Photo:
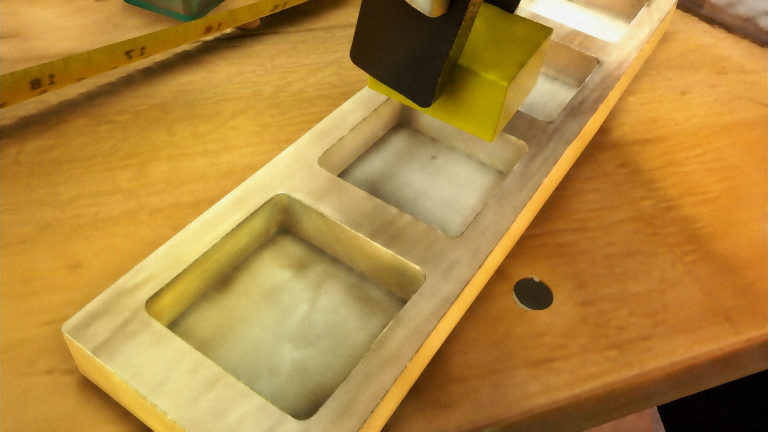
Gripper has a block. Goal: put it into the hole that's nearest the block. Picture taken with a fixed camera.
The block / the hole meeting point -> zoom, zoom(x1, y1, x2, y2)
zoom(180, 0, 550, 370)
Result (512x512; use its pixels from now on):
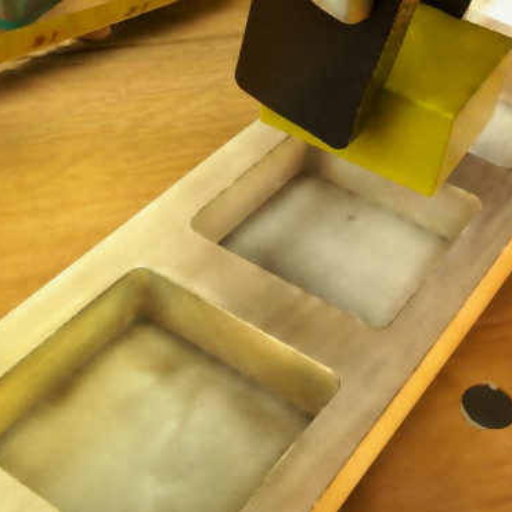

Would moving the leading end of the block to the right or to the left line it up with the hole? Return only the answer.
left

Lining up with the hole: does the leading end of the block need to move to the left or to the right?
left

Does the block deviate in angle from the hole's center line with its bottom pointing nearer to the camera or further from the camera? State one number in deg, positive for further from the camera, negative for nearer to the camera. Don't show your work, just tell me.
0

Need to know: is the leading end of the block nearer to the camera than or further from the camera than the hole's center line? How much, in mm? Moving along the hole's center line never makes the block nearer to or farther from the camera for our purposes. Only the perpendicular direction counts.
further, 14 mm

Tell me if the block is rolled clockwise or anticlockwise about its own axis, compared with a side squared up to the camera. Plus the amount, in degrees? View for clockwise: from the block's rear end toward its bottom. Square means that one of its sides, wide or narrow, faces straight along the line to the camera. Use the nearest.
clockwise, 18 degrees

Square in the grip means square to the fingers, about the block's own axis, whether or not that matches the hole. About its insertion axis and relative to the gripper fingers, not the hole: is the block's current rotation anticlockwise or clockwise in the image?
anticlockwise

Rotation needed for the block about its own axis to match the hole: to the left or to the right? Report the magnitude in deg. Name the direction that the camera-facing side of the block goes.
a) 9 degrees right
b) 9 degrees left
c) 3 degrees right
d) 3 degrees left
d

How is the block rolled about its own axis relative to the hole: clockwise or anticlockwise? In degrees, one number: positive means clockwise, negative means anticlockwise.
-3

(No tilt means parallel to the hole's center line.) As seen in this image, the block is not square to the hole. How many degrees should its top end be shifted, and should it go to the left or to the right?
2 degrees, to the left
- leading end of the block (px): (379, 120)
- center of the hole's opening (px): (340, 213)
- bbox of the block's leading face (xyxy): [257, 52, 493, 200]
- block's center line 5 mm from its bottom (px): (385, 95)
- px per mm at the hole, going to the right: 5.8
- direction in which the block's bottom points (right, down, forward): [-0.12, 0.67, 0.73]
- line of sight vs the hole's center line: 50 degrees
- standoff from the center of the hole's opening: 11 mm
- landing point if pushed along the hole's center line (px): (368, 169)
